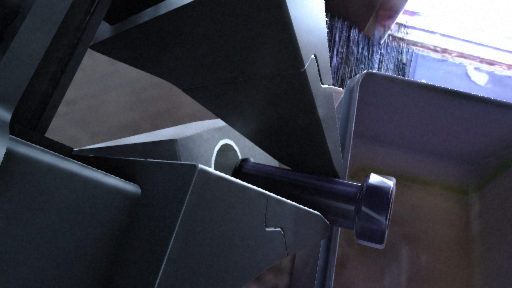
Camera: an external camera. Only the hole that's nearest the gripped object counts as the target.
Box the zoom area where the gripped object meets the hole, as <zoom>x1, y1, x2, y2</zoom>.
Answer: <zoom>170, 38, 420, 288</zoom>
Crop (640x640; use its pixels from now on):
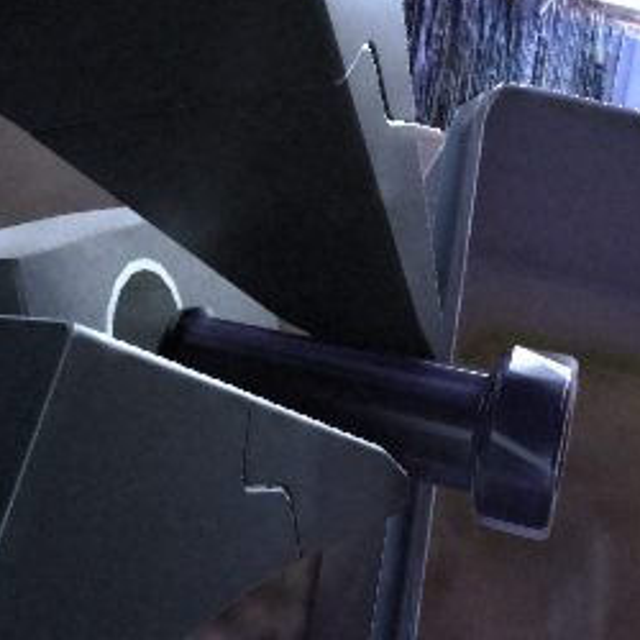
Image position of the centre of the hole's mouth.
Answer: [150, 341]
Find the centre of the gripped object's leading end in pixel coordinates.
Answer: [178, 365]
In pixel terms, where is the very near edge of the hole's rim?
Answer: [111, 342]
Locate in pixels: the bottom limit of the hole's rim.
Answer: [153, 415]
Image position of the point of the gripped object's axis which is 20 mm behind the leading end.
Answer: [330, 399]
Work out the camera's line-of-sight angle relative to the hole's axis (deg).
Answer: 61°
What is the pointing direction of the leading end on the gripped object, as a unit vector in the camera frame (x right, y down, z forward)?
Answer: [-0.90, -0.15, 0.40]
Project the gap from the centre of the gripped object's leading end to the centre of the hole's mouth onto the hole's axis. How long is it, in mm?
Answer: 2.9 mm
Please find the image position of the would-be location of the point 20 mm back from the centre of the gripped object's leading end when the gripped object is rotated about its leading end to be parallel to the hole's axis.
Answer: [330, 358]
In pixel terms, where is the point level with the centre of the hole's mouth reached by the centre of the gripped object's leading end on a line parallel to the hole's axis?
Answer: [158, 366]
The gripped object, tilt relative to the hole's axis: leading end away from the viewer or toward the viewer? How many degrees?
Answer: Toward, 1°
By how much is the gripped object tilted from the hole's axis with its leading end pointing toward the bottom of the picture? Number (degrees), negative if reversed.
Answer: -14
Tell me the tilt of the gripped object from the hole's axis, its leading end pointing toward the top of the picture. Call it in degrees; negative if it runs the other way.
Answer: 14
